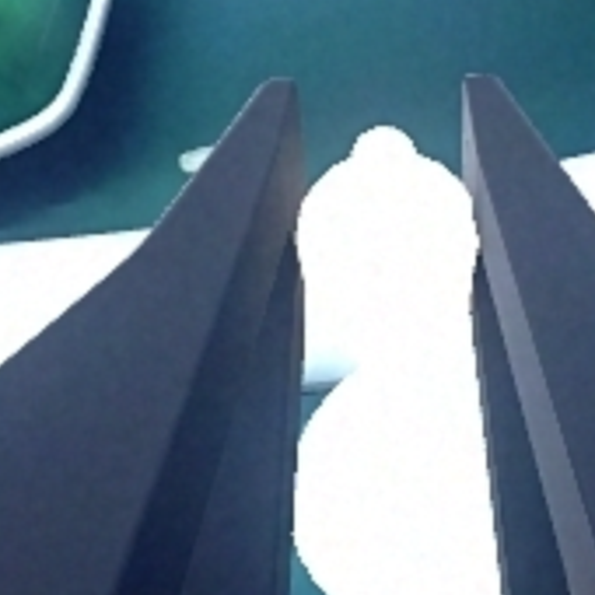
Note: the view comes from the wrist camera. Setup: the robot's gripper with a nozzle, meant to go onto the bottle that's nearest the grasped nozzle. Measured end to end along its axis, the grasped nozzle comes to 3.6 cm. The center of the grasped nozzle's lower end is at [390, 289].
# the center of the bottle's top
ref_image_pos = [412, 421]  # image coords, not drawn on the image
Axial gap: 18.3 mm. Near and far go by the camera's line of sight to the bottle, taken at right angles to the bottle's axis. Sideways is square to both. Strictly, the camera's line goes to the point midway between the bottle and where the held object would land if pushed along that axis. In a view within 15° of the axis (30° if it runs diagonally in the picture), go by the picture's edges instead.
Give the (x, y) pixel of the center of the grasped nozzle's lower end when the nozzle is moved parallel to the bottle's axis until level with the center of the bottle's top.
[425, 356]

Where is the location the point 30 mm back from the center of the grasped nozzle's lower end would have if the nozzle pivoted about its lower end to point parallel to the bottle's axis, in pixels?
[308, 129]

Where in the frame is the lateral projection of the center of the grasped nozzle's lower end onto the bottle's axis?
[373, 362]

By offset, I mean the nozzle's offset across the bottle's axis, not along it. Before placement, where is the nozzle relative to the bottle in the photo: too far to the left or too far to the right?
It's too far to the right.

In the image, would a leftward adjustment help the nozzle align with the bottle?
Yes

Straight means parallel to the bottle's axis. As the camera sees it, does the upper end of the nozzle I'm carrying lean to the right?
Yes

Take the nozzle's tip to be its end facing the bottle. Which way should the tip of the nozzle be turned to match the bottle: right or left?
Right

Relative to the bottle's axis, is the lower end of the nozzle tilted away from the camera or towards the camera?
away

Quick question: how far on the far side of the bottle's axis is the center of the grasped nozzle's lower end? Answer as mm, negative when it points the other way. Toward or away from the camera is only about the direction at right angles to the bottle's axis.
6.7

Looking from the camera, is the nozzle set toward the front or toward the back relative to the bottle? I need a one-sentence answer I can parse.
It is set toward the back.
